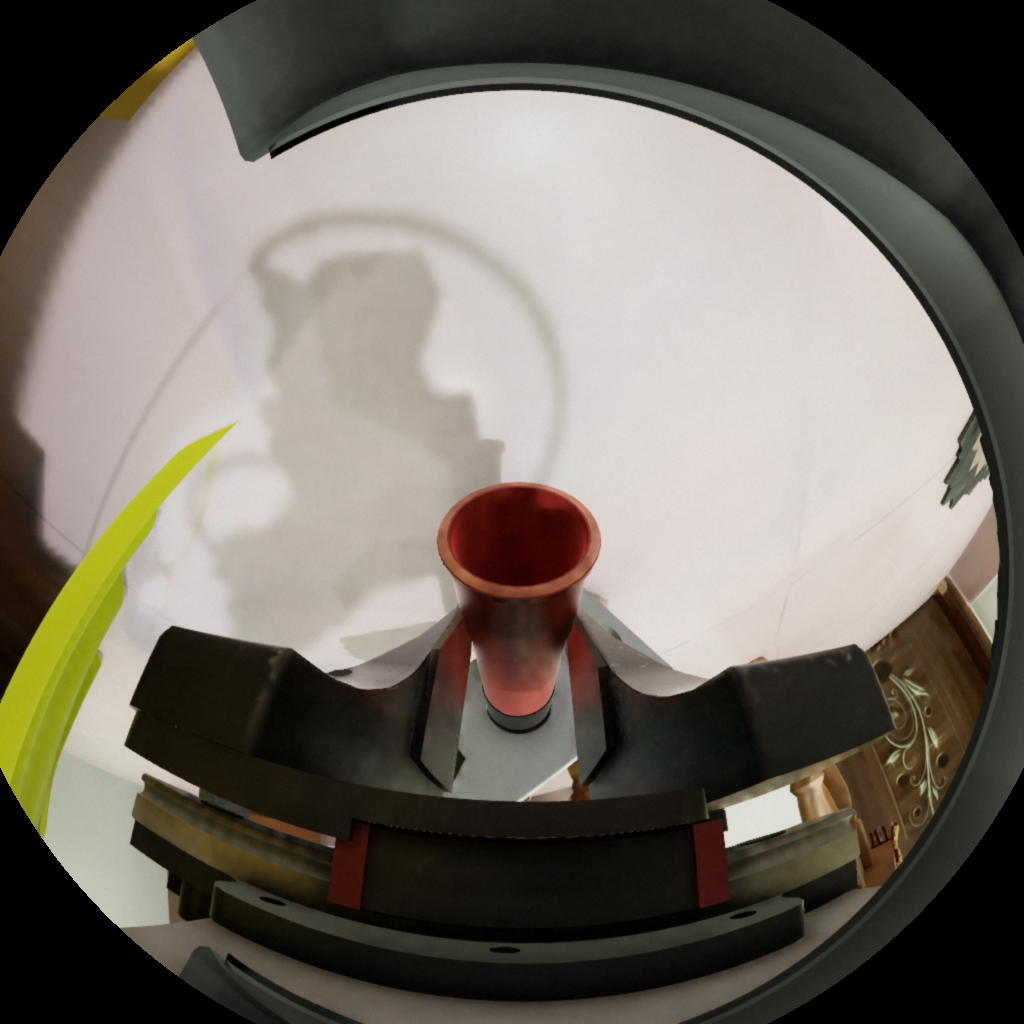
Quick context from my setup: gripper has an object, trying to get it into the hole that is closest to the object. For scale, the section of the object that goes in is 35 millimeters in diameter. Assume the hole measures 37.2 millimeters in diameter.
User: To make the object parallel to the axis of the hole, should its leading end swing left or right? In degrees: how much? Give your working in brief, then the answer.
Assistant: Leading end at (518, 700)
50 mm back along its center line: (518, 659)
If it were straight, that would be at (520, 661)
The difference has a component of 1.3 px left
At about 2.31 px/mm, that's 1.3 / 2.31 = 0.6 mm
Its back end leans asin(0.6 / 50) = 1° that way, so its leading end points right
Answer: 1 degree left
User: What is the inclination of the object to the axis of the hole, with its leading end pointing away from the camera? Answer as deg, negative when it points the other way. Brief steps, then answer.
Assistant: If it were straight, the object would be seen about 20° from end-on
It's seen about 21° from end-on
Its back end leans 21 - 20 = 1° farther from the camera, so its leading end points closer to the camera
Answer: -1
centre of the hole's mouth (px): (519, 703)
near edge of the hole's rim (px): (517, 734)
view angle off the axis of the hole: 20 degrees
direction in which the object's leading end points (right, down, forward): [0.01, 0.75, 0.66]
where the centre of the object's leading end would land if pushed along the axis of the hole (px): (518, 705)
